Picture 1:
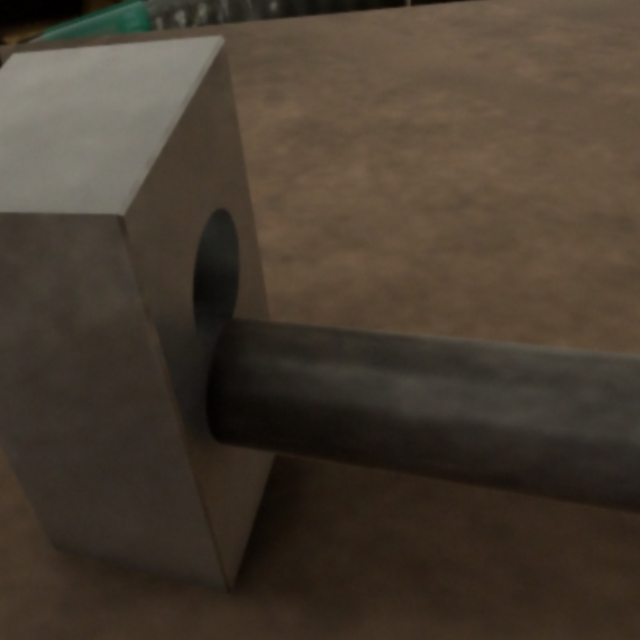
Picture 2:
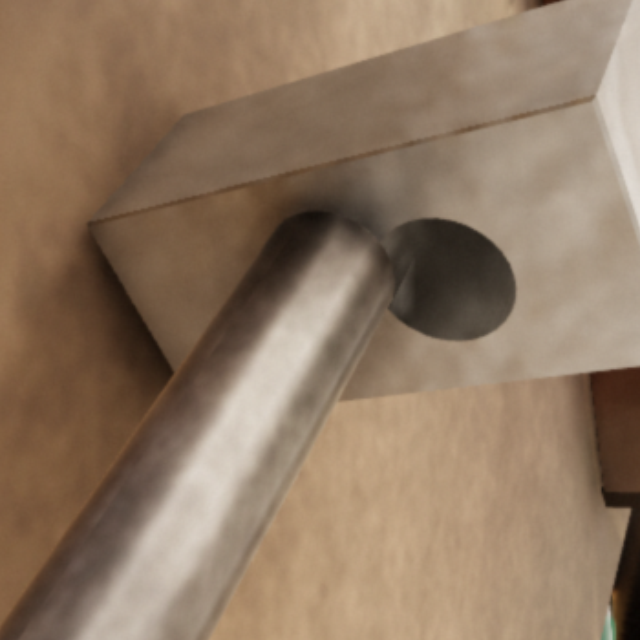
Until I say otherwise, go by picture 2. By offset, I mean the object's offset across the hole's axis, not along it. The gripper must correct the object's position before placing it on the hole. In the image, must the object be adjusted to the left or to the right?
To the right
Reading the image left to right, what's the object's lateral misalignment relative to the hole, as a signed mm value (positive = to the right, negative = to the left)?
-15.2 mm
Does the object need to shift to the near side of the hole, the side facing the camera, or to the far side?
near
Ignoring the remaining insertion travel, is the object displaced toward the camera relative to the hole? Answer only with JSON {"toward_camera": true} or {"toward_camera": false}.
{"toward_camera": false}
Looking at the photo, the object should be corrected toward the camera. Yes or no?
Yes
